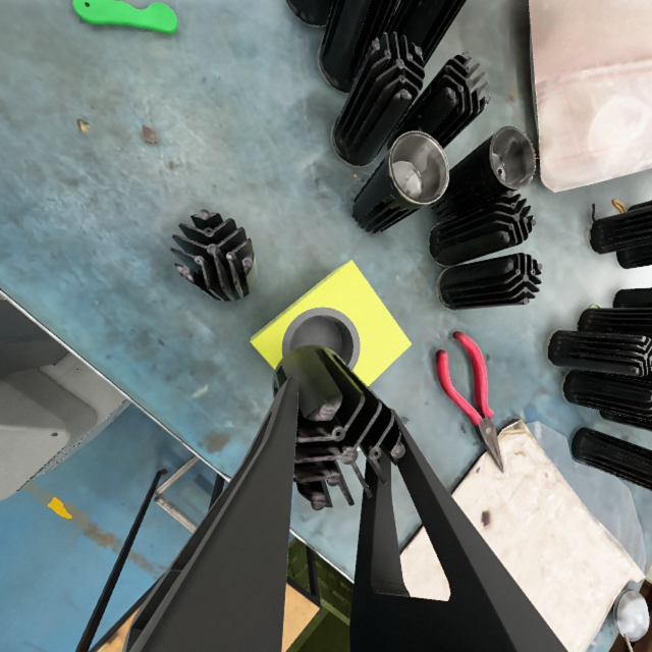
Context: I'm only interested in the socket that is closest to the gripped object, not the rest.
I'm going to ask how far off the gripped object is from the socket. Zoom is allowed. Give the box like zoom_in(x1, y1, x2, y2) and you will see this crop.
zoom_in(240, 270, 460, 490)
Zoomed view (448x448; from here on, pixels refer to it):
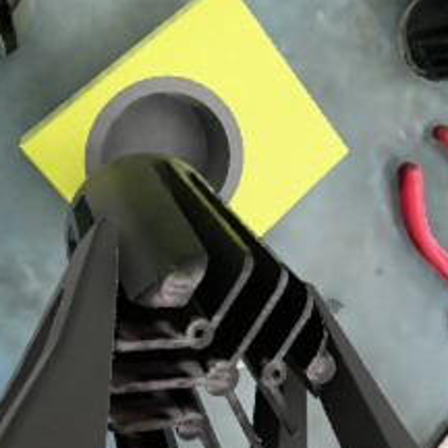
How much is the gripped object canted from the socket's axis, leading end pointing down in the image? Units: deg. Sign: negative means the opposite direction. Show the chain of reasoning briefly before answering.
Leading end at (143, 228)
50 mm back along its center line: (184, 306)
If it were straight, that would be at (192, 284)
The difference has a component of 21.6 px down in the image
At about 4.45 px/mm, that's 21.6 / 4.45 = 4.9 mm
Its back end leans asin(4.9 / 50) = 6° that way, so its leading end points up in the image
Final answer: -6
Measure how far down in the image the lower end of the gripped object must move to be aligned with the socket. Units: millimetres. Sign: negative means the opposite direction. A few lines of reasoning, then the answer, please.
Leading end at (143, 228), socket at (168, 158)
Gap along the axis ≈ 25.8 mm
Pushed straight in, it lands at (127, 210)
Its miss has a component of 50.0 px down in the image
Scale that way ≈ 2.67 px/mm
Offset = 50.0 / 2.67 = 18.7 mm
Final answer: -18.7
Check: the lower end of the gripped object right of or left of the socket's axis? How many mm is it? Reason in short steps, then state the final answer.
Leading end at (143, 228), socket at (168, 158)
Gap along the axis ≈ 25.8 mm
Pushed straight in, it lands at (127, 210)
Its miss has a component of 40.4 px left
Scale that way ≈ 2.62 px/mm
Offset = 40.4 / 2.62 = 15.4 mm
Final answer: 15.4 mm left
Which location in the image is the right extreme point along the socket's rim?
(230, 156)
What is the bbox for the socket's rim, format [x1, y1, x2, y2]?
[101, 91, 230, 225]
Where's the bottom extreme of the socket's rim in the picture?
(168, 224)
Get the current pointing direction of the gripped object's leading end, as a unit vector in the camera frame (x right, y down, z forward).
[-0.24, -0.13, 0.96]
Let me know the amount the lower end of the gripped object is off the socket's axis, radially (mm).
24.3
